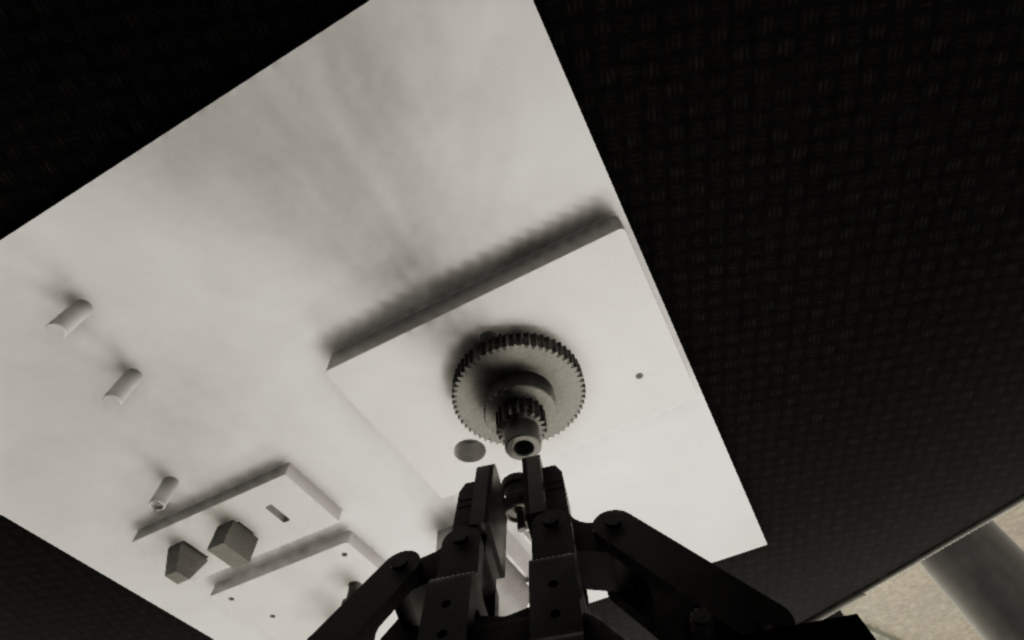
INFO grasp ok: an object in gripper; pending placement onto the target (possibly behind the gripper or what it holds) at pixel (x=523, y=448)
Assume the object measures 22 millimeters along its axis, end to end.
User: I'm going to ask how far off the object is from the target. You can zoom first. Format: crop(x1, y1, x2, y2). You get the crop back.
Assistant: crop(450, 370, 610, 530)
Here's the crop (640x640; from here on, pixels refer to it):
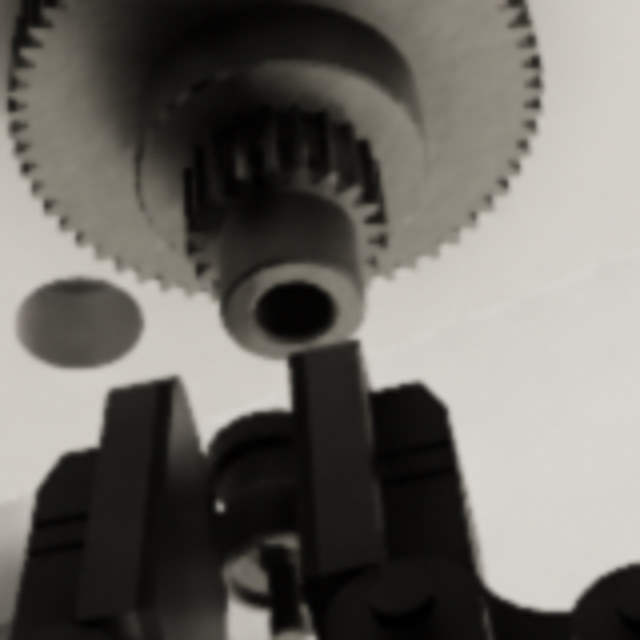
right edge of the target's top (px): (367, 306)
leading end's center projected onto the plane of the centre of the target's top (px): (264, 354)
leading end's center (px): (272, 451)
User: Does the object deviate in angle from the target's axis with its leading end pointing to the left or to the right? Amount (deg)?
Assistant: 0°
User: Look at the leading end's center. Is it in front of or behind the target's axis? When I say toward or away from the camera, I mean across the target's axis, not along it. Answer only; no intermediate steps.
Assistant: behind
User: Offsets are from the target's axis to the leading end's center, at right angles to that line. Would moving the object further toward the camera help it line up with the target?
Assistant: Yes
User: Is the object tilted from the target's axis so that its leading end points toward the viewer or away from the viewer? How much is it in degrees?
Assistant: toward, 2°
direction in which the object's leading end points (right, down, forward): [-0.06, -0.57, 0.82]
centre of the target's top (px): (293, 313)
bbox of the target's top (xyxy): [220, 260, 366, 364]
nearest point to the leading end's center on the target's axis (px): (303, 409)
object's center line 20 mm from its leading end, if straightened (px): (285, 622)
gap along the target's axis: 13 mm
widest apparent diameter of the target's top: 147 px
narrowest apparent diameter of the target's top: 103 px
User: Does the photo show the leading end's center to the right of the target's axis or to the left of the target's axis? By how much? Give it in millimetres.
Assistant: left, 3 mm
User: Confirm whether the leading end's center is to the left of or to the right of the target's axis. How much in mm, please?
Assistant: left, 3 mm
